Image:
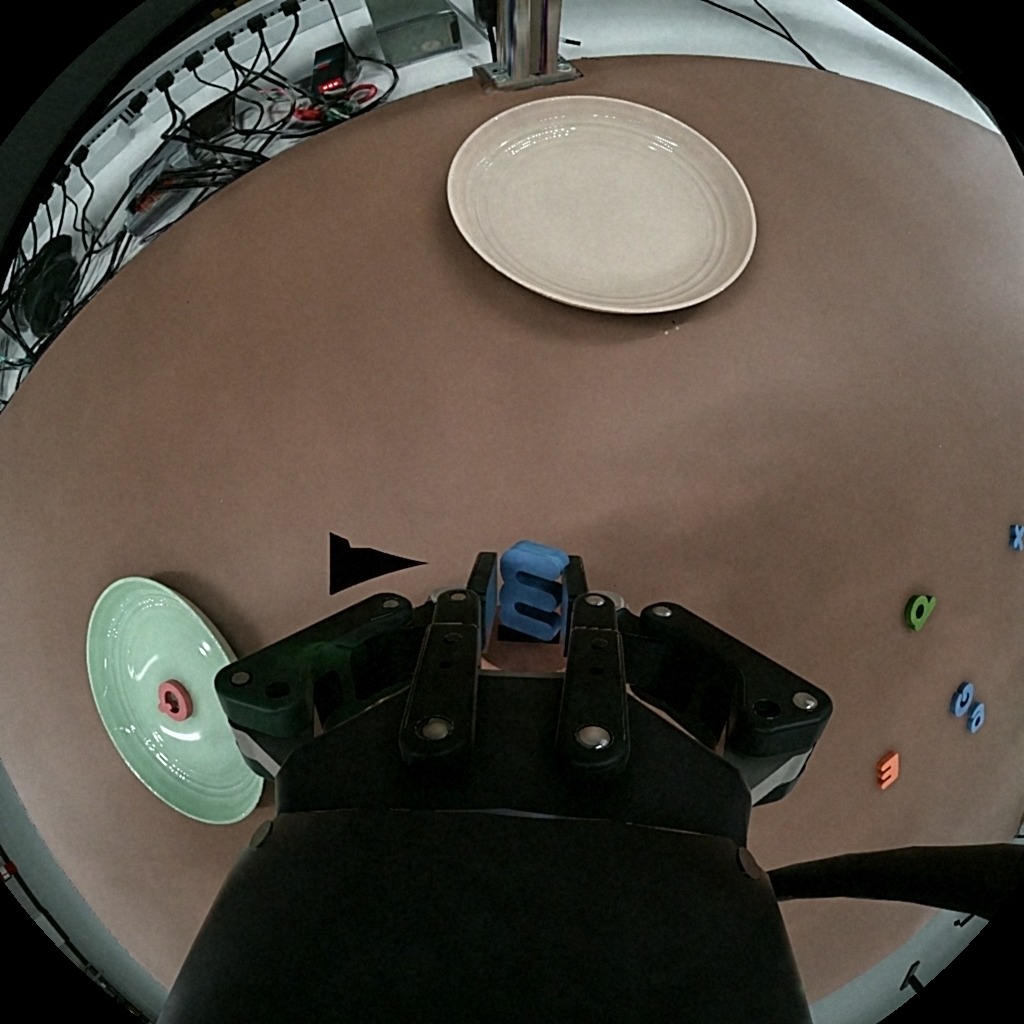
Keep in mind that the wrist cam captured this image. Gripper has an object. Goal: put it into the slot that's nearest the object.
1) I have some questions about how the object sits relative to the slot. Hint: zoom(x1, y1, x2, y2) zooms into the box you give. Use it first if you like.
zoom(460, 510, 610, 660)
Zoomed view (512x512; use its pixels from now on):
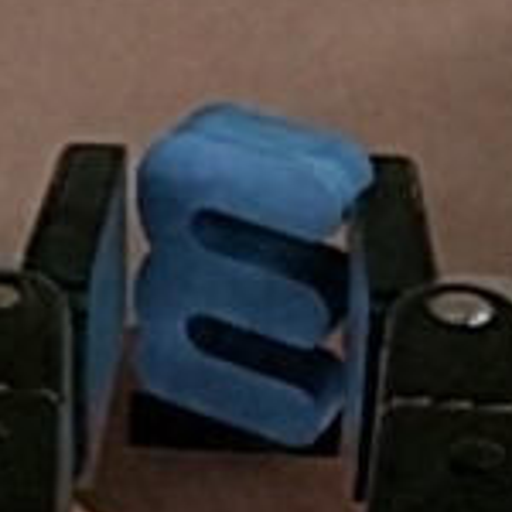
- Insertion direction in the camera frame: [-0.03, 0.90, 0.43]
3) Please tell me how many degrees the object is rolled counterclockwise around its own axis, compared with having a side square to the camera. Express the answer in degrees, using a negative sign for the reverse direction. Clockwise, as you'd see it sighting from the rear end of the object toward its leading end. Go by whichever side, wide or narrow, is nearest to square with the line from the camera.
-26
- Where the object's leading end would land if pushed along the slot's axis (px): (235, 428)
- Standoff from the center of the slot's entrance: 4 mm
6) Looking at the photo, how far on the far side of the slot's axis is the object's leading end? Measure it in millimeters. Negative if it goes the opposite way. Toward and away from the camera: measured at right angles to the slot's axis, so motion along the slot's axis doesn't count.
-1
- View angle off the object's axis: 50°
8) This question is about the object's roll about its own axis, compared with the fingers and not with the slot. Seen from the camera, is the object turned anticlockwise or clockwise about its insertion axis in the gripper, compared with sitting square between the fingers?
Clockwise
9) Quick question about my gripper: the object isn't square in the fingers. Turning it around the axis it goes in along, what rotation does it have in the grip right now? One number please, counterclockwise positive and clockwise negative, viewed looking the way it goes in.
-27°
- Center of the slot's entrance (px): (235, 424)
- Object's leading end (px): (237, 403)
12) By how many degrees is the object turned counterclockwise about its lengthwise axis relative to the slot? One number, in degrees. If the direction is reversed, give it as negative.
-27
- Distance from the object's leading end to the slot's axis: 1 mm
